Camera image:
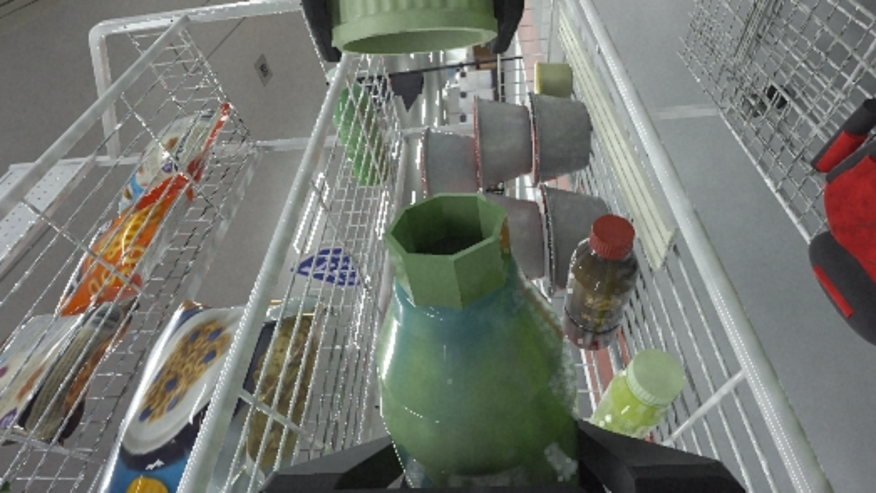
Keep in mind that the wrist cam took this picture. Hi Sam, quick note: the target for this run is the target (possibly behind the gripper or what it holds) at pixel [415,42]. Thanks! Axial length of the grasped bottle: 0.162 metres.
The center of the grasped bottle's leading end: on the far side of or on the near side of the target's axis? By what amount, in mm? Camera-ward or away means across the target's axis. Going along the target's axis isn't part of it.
Far side, 0.2 mm
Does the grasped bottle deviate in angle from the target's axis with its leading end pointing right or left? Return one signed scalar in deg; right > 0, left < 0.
-5
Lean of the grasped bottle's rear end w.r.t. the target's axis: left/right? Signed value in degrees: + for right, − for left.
+5
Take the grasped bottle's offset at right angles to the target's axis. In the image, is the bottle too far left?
No
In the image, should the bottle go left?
Yes
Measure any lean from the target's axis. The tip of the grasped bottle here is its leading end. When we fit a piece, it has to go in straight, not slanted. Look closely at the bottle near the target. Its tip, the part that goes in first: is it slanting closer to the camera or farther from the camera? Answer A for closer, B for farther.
A
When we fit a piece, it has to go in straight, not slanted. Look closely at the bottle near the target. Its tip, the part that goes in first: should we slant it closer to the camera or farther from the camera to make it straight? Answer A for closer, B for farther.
B
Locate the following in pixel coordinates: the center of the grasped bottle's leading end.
[445, 221]
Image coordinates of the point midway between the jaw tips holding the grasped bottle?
[496, 437]
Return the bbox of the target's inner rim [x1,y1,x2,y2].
[342, 28, 487, 53]
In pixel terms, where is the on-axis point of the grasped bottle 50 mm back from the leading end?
[475, 374]
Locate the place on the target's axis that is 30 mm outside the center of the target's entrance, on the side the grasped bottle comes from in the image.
[430, 191]
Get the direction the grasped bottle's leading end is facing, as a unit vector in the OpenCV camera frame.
[-0.16, -0.86, -0.48]
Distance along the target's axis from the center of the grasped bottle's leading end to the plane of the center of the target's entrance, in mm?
36.9 mm
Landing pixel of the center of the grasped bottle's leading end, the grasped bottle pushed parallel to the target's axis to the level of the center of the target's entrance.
[427, 41]
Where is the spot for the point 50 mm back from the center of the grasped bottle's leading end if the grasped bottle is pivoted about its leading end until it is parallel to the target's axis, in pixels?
[464, 423]
